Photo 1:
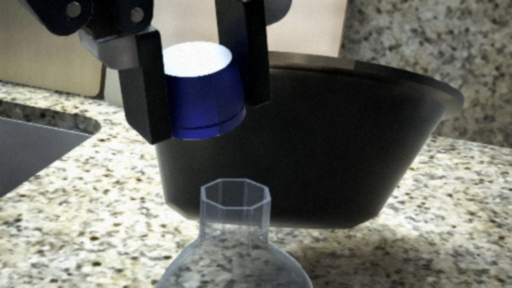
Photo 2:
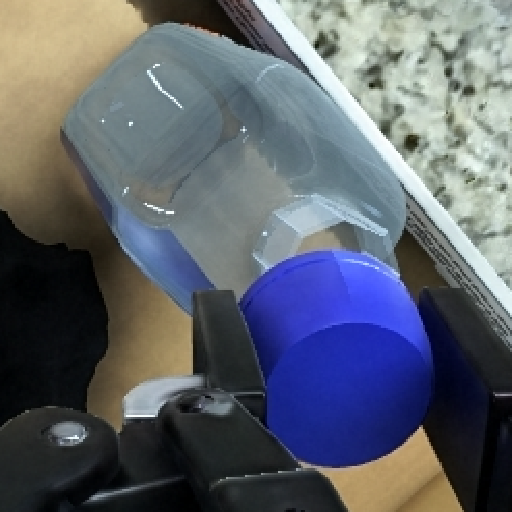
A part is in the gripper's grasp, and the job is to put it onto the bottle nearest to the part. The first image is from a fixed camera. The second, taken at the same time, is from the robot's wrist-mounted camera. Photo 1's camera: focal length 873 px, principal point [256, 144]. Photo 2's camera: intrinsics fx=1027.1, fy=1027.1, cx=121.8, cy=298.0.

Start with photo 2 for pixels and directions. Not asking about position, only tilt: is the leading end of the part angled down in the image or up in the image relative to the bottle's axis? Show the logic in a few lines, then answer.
Leading end at [320, 334]
20 mm back along its center line: [345, 392]
If it were straight, that would be at [367, 380]
The difference has a component of 11.5 px down in the image
At about 6.11 px/mm, that's 11.5 / 6.11 = 1.9 mm
Its tail end leans asin(1.9 / 20) = 5° that way, so its leading end points up in the image
=> Up
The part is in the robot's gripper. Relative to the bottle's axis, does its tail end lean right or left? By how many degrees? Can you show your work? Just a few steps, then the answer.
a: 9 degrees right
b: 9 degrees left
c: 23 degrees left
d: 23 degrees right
Leading end at [320, 334]
20 mm back along its center line: [345, 392]
If it were straight, that would be at [367, 380]
The difference has a component of 20.0 px left
At about 6.3 px/mm, that's 20.0 / 6.3 = 3.2 mm
Its tail end leans asin(3.2 / 20) = 9° that way, so its leading end points right
=> b
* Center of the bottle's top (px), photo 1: [235, 193]
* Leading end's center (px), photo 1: [198, 116]
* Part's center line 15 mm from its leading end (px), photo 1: [194, 76]
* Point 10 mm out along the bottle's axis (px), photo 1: [236, 167]
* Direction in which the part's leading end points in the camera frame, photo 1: [0.04, 0.85, 0.53]
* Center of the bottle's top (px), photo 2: [339, 276]
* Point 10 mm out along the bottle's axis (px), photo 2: [358, 291]
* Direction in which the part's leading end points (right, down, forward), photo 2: [-0.01, -0.41, 0.91]
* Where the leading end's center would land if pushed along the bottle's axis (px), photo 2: [265, 279]
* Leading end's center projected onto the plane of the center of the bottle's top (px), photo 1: [196, 200]
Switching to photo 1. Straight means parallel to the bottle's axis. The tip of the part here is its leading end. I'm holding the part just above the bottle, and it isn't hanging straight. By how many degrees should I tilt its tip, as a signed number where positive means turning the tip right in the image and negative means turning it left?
-6°
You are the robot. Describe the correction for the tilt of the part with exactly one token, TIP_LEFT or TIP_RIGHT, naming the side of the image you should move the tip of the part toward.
TIP_LEFT
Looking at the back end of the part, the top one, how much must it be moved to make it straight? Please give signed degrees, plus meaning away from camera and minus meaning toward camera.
+9°
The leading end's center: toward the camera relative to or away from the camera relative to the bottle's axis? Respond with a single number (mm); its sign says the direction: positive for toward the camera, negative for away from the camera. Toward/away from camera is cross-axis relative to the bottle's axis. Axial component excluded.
7.0
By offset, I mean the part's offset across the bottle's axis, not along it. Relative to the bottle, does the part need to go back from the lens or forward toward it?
Back from the lens, 7.0 mm.
